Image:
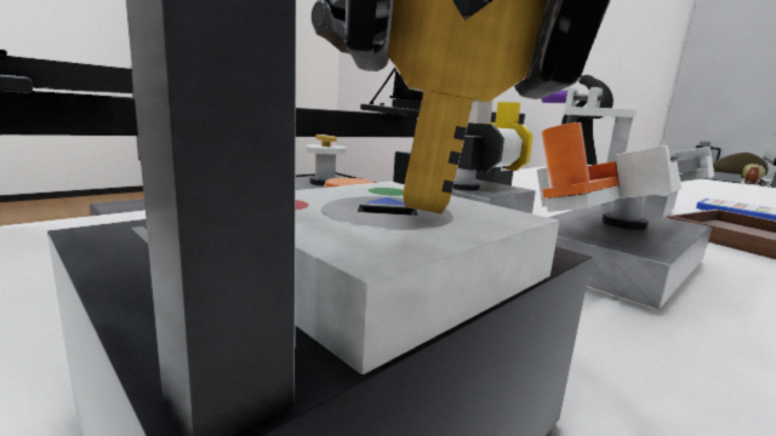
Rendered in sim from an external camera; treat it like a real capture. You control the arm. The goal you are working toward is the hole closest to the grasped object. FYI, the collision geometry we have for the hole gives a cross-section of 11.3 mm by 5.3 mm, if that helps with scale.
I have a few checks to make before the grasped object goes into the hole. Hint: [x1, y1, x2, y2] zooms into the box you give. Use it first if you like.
[300, 10, 540, 250]
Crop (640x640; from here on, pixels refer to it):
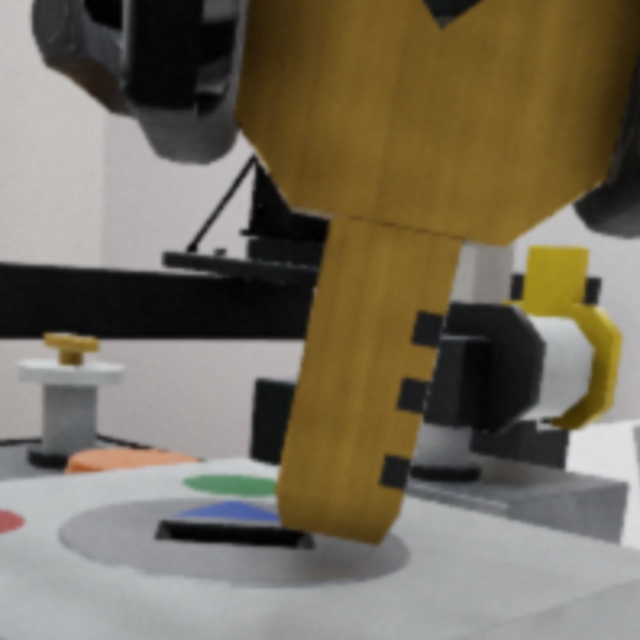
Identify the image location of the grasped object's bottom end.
[329, 535]
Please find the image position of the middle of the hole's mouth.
[235, 534]
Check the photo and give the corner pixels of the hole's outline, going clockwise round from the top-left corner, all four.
[166, 522], [303, 530], [308, 547], [162, 538]
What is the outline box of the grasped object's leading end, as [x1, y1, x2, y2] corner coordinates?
[273, 520, 385, 550]
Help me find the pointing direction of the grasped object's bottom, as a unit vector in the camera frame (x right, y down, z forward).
[-0.19, 0.96, 0.23]
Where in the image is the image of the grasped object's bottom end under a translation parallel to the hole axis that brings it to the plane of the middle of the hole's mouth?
[327, 554]
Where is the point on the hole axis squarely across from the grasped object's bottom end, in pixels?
[236, 515]
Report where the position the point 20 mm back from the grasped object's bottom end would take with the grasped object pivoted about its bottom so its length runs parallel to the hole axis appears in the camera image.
[351, 278]
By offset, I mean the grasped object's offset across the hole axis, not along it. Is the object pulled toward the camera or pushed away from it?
pulled
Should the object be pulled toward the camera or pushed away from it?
pushed
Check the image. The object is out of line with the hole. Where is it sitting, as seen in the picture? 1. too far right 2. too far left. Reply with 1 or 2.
1
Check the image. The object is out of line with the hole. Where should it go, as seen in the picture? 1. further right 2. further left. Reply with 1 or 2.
2
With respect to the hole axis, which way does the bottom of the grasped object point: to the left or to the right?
left
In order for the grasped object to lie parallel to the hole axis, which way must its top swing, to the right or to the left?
left
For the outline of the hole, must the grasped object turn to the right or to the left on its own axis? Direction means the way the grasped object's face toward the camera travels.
right
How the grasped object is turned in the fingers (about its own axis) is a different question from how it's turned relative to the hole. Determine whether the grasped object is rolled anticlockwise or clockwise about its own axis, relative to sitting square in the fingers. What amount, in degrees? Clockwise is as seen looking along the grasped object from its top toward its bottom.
2.3 degrees clockwise
